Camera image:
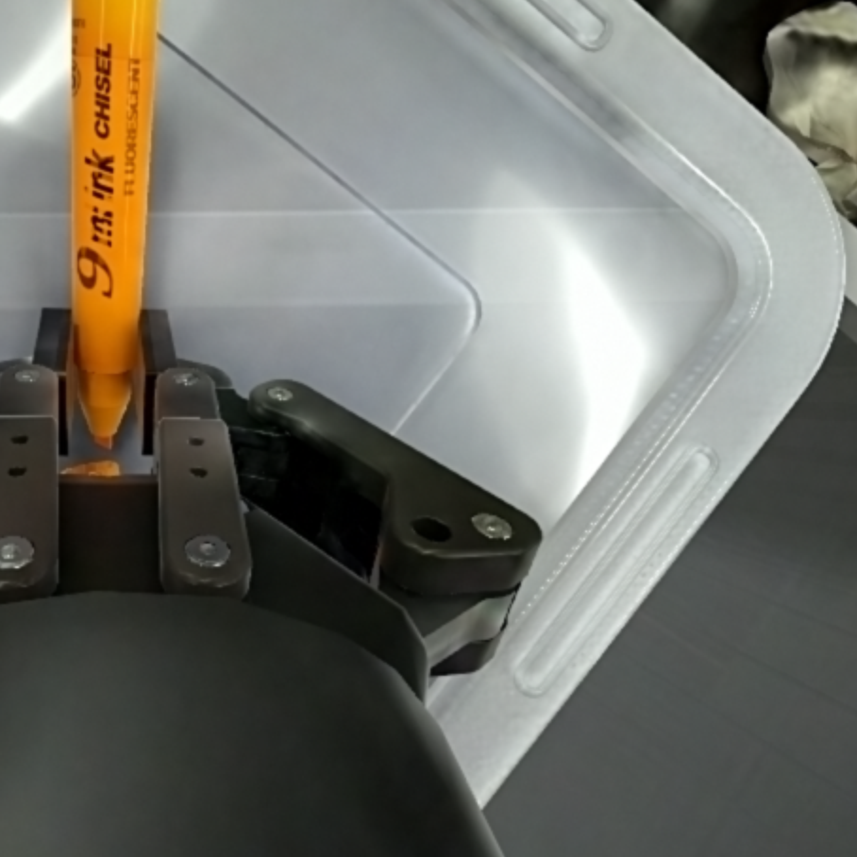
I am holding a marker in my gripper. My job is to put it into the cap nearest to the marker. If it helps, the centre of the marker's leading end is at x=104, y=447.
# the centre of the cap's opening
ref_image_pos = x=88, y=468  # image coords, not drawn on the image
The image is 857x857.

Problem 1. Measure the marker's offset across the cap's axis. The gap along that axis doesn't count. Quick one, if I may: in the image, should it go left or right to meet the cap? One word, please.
left

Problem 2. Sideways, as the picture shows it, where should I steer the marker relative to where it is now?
Further left

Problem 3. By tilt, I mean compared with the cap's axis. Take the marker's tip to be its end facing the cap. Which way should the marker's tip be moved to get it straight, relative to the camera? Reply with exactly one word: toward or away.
toward

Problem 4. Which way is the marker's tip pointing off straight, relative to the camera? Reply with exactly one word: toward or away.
away

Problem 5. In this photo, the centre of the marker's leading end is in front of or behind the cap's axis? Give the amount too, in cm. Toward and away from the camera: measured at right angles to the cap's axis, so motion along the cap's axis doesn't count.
Hard to tell from this view: somewhere between 1.00 cm in front and 0.30 cm behind. I'd look again from closer, or from another side.

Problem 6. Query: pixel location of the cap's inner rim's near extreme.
x=89, y=473

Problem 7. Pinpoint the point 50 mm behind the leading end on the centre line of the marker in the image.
x=110, y=272

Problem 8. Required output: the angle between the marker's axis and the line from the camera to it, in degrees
60 degrees

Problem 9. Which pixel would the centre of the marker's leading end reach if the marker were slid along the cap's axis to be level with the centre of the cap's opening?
x=107, y=464

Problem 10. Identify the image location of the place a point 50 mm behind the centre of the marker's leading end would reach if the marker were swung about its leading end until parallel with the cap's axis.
x=73, y=267
